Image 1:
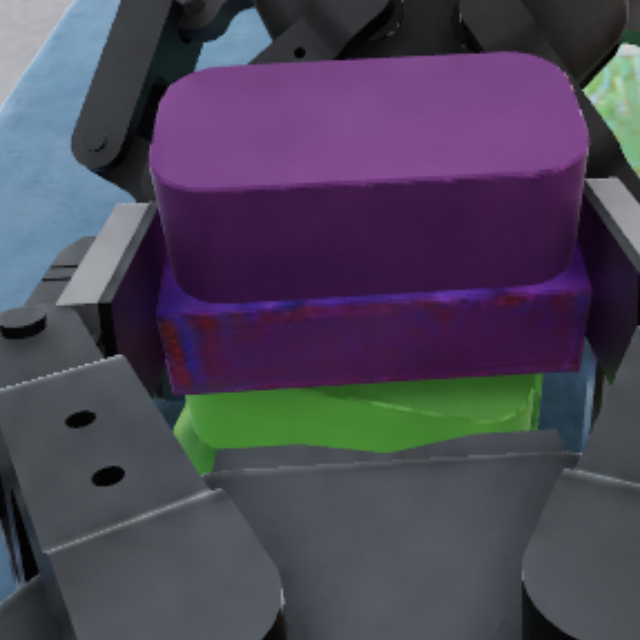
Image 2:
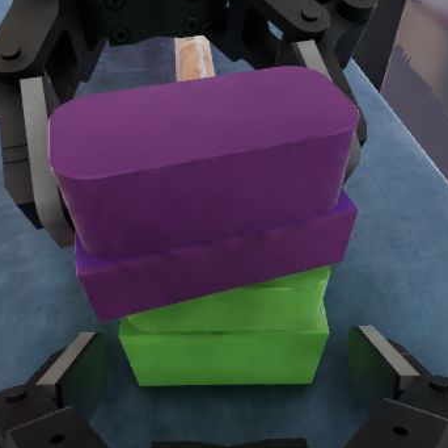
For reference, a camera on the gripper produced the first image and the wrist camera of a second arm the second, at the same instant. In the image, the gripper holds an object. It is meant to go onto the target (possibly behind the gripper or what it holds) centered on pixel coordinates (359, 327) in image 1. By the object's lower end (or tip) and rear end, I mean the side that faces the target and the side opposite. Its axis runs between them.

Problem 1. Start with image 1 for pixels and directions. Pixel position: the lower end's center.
(373, 308)
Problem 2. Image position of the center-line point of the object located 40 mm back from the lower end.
(366, 122)
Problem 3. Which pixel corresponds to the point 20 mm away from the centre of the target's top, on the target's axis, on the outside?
(356, 241)
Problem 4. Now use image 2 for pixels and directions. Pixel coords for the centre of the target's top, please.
(219, 247)
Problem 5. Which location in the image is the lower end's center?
(212, 247)
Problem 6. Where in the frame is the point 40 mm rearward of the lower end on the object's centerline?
(205, 116)
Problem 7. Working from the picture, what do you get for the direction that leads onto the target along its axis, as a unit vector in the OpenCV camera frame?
[0.02, 0.66, 0.75]
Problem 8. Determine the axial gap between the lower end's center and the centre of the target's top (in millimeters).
3 mm
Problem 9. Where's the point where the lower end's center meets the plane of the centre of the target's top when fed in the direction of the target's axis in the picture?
(212, 253)
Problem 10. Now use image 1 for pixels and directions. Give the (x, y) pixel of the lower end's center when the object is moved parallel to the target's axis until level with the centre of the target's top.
(374, 319)
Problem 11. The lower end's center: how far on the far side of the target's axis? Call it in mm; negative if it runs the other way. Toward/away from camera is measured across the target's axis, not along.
+2
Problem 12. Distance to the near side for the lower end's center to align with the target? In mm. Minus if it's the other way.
+2
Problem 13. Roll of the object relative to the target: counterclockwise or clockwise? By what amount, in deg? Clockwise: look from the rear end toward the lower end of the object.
counterclockwise, 16°
